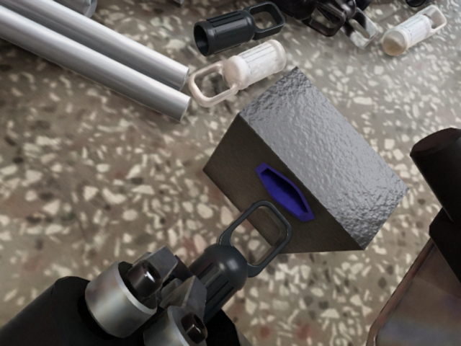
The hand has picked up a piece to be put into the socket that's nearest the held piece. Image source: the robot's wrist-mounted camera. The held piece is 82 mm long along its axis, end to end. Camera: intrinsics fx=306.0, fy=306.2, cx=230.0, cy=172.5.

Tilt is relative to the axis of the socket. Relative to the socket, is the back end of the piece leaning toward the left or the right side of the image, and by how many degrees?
Toward the left side, 1.7 degrees
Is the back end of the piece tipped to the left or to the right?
left
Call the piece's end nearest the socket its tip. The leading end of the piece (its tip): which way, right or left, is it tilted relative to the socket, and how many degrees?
Right, 1.7°
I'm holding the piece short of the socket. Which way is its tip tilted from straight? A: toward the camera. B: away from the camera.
A
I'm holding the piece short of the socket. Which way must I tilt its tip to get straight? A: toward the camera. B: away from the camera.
B
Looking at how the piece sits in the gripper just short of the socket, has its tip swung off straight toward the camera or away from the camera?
Its tip has swung 3.9° toward the camera.
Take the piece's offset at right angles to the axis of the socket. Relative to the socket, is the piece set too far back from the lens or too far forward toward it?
Too far back from the lens, 10.6 mm.
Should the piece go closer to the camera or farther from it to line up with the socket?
Closer
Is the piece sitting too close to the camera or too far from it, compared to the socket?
Too far
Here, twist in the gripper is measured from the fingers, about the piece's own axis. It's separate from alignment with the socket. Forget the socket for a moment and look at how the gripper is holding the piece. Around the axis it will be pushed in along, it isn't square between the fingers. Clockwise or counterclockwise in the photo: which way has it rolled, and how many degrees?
counterclockwise, 4.9 degrees
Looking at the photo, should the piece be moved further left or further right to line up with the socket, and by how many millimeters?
Further left, 5.7 mm
